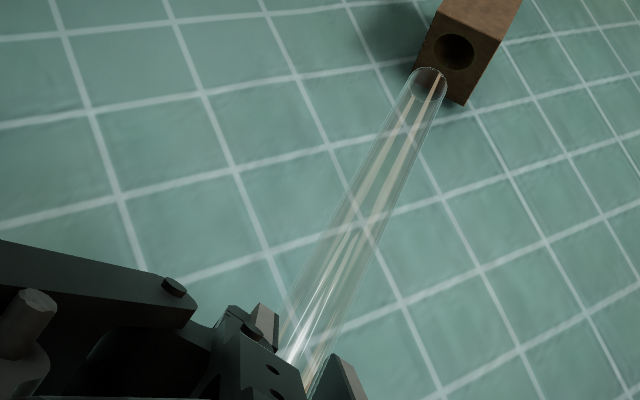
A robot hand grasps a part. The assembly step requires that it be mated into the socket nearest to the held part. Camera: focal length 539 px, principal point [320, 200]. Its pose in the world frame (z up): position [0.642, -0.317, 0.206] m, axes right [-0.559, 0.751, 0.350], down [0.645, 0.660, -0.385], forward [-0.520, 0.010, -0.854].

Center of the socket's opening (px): [453, 52]
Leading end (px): [427, 85]
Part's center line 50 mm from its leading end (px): [400, 138]
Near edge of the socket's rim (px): [462, 36]
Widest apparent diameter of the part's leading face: 40 px
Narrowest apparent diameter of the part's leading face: 36 px
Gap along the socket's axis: 14 mm
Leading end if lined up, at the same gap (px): [443, 69]
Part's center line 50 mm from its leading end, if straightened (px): [387, 152]
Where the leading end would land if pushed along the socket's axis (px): [437, 67]

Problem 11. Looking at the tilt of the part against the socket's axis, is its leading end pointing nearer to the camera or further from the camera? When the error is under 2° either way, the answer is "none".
Further

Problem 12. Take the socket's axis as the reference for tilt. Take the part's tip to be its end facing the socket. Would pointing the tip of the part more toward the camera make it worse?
No

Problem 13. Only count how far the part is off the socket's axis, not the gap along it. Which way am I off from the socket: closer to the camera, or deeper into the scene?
Deeper into the scene.

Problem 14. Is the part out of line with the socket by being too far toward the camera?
No

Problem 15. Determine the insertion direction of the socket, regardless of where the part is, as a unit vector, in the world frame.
[-0.99, -0.12, 0.00]

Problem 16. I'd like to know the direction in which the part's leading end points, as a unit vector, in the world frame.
[-0.97, -0.12, -0.23]

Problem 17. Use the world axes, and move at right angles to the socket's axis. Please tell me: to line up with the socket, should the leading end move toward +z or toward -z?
+z

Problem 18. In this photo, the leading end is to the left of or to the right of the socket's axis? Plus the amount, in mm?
Left, 3 mm

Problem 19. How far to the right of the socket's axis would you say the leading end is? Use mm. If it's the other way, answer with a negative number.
-3

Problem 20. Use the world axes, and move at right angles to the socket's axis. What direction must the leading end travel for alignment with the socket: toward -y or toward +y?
+y

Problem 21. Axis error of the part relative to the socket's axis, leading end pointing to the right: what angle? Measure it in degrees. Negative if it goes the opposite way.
-2.2
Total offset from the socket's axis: 14 mm
